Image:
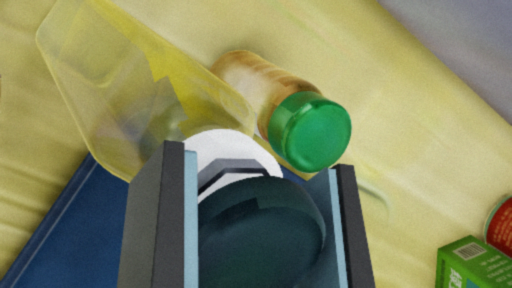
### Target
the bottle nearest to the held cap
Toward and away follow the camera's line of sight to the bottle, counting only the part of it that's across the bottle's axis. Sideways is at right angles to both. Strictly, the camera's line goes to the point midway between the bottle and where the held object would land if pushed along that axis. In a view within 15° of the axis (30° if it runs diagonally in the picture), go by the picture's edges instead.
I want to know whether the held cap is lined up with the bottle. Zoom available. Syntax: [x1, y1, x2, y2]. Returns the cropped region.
[140, 88, 340, 288]
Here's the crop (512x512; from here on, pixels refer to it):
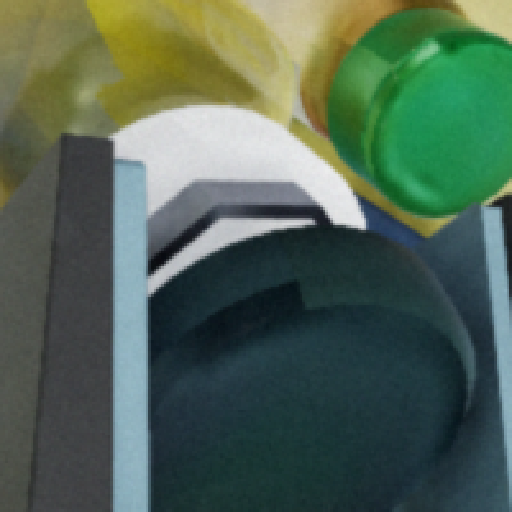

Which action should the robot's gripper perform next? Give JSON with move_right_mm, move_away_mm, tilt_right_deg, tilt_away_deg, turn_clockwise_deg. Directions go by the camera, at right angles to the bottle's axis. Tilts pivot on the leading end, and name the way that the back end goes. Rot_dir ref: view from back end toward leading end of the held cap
{"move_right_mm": 0.1, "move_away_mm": -0.1, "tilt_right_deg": 12, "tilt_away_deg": -3, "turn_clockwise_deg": 0}
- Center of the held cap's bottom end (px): (274, 368)
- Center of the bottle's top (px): (243, 330)
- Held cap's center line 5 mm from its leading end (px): (291, 406)
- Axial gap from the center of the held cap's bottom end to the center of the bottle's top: 6.8 mm
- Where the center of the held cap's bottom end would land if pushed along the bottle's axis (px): (243, 331)
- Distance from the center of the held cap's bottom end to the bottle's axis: 0.2 mm
